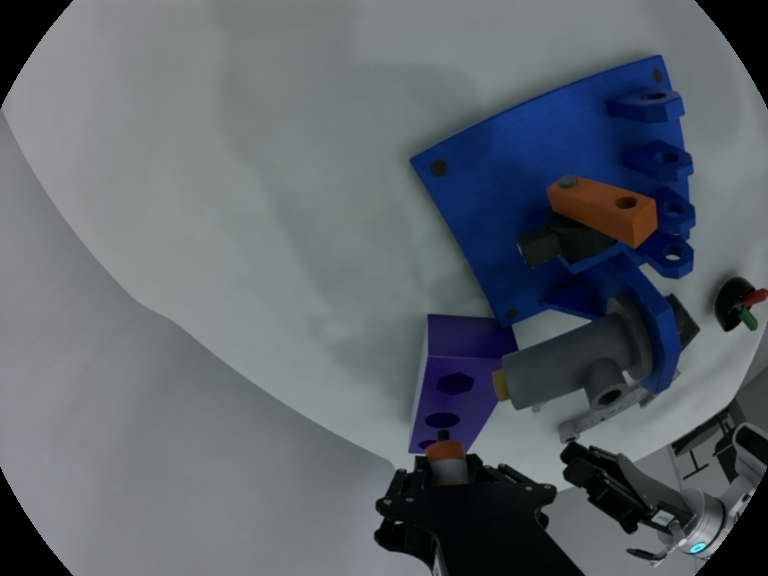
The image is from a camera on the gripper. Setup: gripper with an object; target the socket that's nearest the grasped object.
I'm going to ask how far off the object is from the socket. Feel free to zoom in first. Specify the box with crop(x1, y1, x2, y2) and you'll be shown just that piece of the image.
crop(380, 370, 510, 500)
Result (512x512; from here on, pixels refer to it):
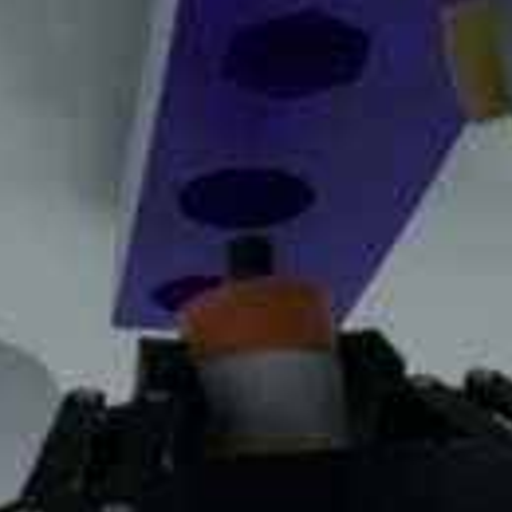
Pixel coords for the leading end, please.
(247, 244)
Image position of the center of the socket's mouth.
(245, 200)
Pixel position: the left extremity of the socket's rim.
(176, 202)
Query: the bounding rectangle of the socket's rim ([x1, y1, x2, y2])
[176, 167, 314, 229]
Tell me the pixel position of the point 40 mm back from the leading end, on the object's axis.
(266, 444)
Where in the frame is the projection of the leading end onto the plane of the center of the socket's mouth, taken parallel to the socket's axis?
(247, 200)
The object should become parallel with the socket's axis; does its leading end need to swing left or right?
Right
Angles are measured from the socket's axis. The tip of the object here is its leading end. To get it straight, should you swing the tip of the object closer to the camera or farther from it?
closer
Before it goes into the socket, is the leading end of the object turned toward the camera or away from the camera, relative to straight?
away
